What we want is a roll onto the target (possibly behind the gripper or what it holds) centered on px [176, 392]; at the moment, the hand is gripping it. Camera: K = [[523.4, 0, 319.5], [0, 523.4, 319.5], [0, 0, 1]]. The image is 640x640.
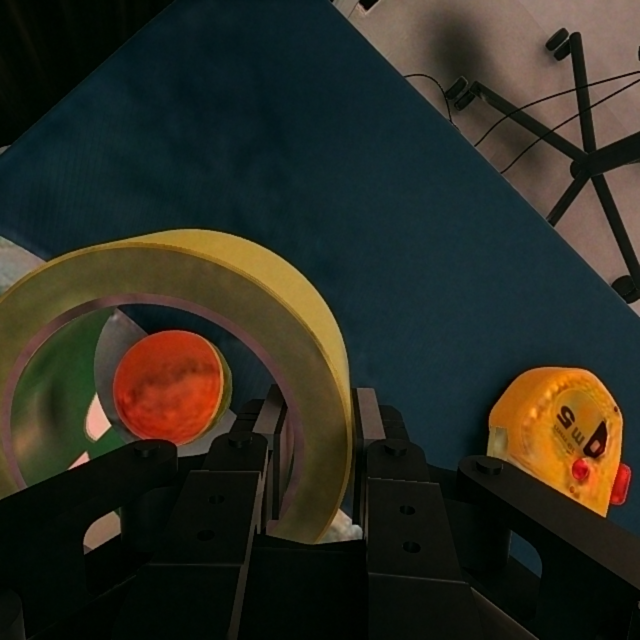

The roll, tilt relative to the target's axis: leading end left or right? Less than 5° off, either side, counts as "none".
Right
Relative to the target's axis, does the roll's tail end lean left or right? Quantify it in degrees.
Left, 19°
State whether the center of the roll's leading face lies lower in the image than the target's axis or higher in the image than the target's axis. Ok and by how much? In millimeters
Higher, 6 mm
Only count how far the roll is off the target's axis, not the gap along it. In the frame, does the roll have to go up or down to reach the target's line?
It has to go down in the frame.
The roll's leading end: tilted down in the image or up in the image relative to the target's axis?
Up
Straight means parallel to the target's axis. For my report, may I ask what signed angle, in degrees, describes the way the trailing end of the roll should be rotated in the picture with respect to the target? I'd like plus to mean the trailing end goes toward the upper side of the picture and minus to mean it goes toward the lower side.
+16°
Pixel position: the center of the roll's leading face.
(199, 380)
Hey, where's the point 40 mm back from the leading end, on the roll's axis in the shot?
(161, 431)
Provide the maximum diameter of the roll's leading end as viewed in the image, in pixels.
302 px
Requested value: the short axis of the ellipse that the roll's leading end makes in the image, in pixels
277 px
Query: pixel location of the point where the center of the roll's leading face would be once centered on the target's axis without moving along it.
(179, 398)
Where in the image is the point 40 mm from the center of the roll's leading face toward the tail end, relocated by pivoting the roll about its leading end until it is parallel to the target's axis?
(212, 389)
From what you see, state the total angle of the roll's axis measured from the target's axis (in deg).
26°
